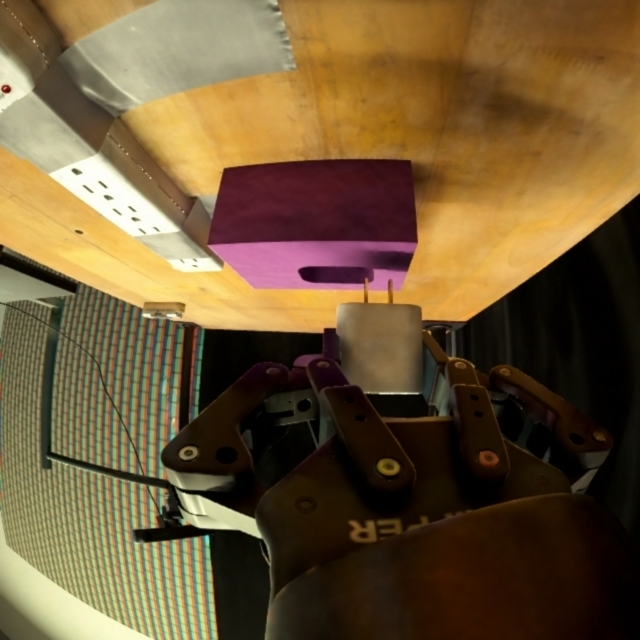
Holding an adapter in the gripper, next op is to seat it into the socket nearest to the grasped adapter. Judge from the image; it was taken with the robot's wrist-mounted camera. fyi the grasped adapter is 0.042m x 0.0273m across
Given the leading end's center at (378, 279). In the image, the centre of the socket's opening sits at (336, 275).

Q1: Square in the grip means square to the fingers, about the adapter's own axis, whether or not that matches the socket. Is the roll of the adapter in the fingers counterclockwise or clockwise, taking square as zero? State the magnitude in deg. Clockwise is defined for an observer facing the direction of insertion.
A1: counterclockwise, 3°

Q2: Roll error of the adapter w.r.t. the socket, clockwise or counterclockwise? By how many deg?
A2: clockwise, 5°

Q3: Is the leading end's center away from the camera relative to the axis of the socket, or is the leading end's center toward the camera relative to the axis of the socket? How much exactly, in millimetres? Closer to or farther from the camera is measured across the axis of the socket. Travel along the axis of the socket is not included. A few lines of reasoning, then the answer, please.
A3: Leading end at (378, 279), socket at (336, 275)
Gap along the axis ≈ 11.3 mm
Pushed straight in, it lands at (378, 259)
Its miss has a component of 17.6 px toward the camera
Scale that way ≈ 0.63 px/mm
Offset = 17.6 / 0.63 = 27.9 mm
=> toward, 27.9 mm

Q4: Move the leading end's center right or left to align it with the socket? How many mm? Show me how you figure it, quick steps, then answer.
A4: Leading end at (378, 279), socket at (336, 275)
Gap along the axis ≈ 11.3 mm
Pushed straight in, it lands at (378, 259)
Its miss has a component of 40.9 px right
Scale that way ≈ 1.76 px/mm
Offset = 40.9 / 1.76 = 23.2 mm
=> left, 23.2 mm

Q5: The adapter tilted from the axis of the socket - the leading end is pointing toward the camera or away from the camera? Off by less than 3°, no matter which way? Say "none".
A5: none

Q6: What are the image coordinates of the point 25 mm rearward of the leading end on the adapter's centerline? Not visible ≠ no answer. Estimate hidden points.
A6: (378, 327)

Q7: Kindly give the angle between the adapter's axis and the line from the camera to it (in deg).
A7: 71°

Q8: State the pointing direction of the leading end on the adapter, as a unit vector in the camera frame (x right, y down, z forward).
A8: [0.04, -0.98, 0.20]

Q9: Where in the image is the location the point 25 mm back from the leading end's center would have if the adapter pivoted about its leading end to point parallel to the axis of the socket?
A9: (377, 327)
